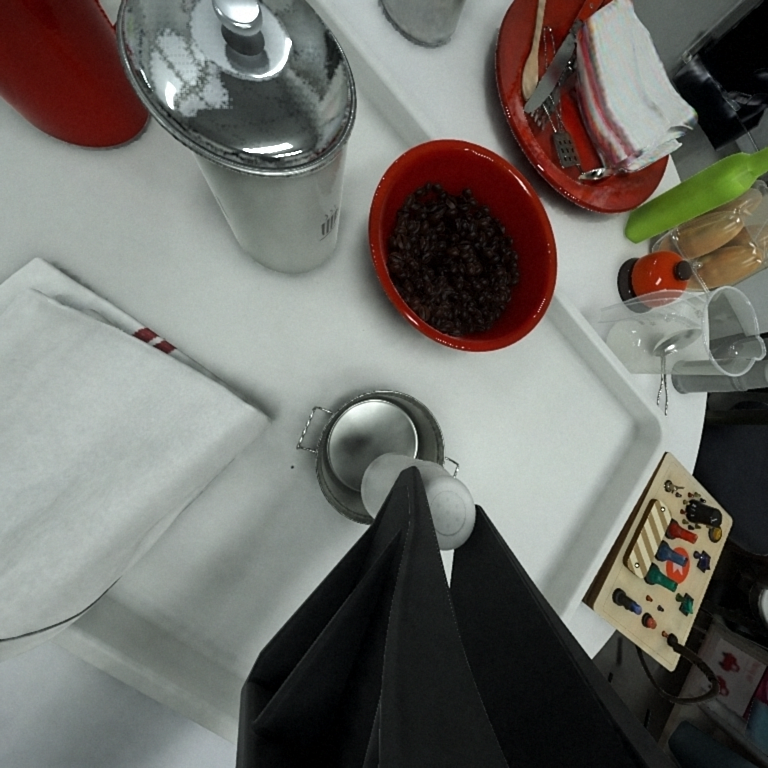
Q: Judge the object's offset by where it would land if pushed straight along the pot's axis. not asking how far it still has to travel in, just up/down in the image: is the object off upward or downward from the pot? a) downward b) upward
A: a
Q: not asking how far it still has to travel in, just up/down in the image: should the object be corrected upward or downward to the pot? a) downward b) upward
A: b
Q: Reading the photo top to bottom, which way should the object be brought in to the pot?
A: Toward the top
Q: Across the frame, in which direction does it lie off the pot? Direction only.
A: right
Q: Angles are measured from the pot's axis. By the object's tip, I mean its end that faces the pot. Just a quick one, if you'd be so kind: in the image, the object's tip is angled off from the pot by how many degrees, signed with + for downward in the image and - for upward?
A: +12°
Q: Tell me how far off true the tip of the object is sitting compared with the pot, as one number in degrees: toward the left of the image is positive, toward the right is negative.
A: 2°
